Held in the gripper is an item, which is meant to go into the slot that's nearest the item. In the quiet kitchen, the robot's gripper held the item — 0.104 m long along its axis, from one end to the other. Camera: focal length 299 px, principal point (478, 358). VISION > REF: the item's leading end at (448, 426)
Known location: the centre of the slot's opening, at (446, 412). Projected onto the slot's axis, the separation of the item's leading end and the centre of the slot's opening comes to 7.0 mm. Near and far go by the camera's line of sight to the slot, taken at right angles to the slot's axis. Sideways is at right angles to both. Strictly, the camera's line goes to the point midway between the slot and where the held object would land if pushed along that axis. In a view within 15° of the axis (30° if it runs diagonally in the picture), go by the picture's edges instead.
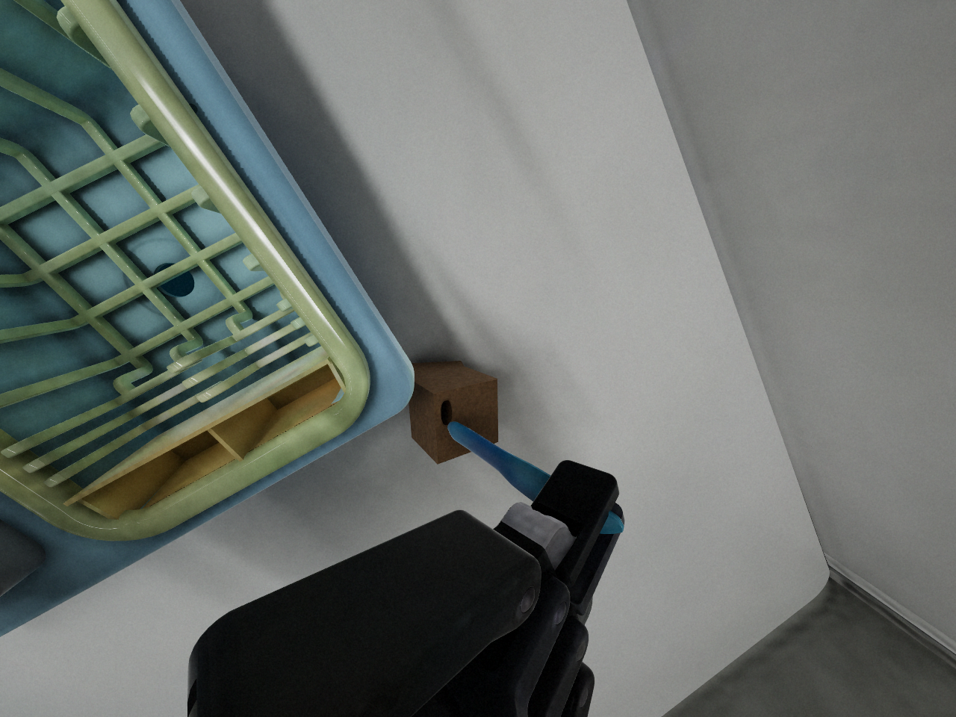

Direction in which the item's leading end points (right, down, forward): [-0.61, -0.17, 0.78]
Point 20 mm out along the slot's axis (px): (463, 424)
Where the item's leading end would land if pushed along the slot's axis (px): (443, 422)

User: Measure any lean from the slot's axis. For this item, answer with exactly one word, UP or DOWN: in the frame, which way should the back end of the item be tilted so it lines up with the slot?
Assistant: DOWN

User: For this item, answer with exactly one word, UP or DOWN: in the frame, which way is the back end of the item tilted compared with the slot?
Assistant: UP

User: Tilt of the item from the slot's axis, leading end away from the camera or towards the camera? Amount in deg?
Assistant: 3 degrees towards

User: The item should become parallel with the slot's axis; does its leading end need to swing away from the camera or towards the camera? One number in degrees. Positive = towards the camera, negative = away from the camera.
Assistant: -3
